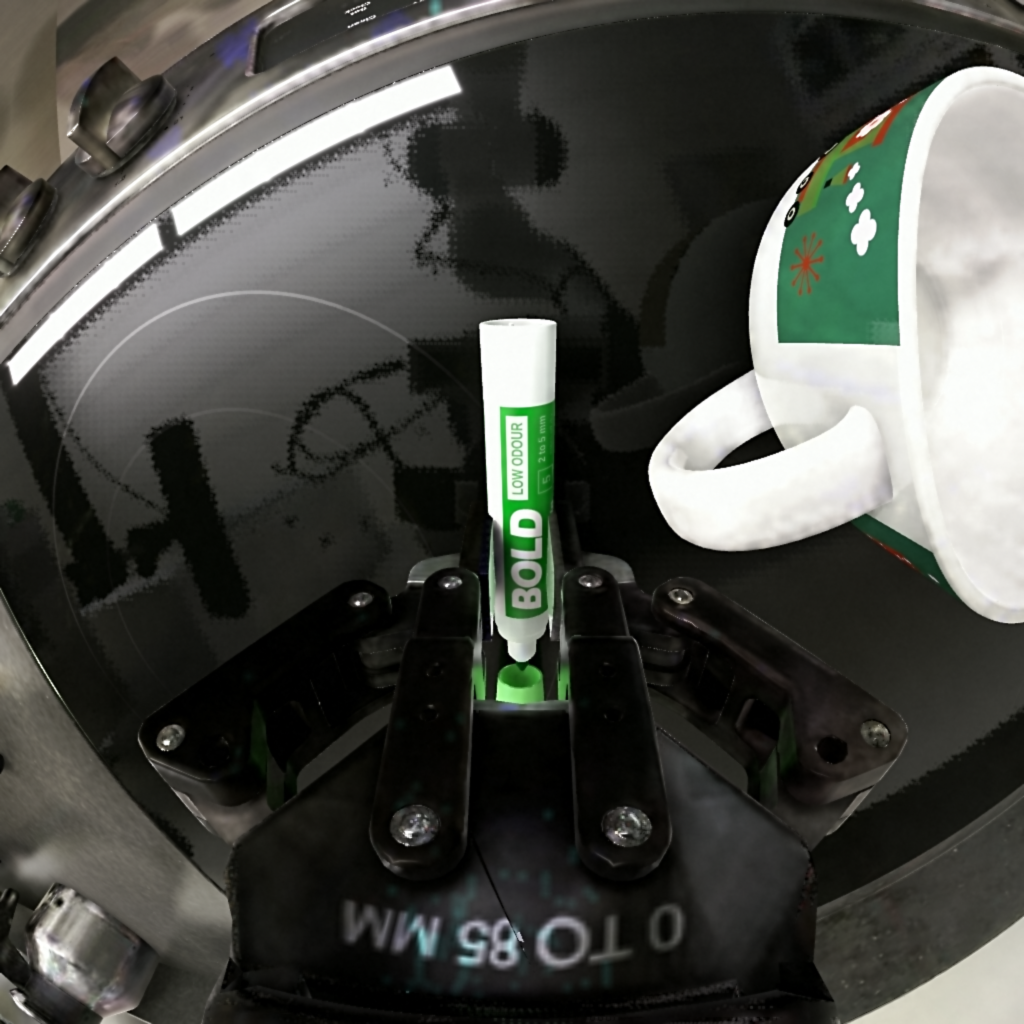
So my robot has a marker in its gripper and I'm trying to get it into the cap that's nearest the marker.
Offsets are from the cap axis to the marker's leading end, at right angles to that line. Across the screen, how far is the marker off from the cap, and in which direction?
0.6 mm to the right
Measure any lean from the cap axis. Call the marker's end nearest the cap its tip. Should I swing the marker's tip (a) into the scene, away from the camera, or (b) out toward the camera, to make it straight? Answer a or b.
b
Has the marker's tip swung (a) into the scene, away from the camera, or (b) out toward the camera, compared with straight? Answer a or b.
a
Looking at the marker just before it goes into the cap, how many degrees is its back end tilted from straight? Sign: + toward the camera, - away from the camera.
+10°
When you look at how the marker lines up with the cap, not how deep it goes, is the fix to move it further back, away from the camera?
No
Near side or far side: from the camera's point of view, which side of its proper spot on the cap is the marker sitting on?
Far side
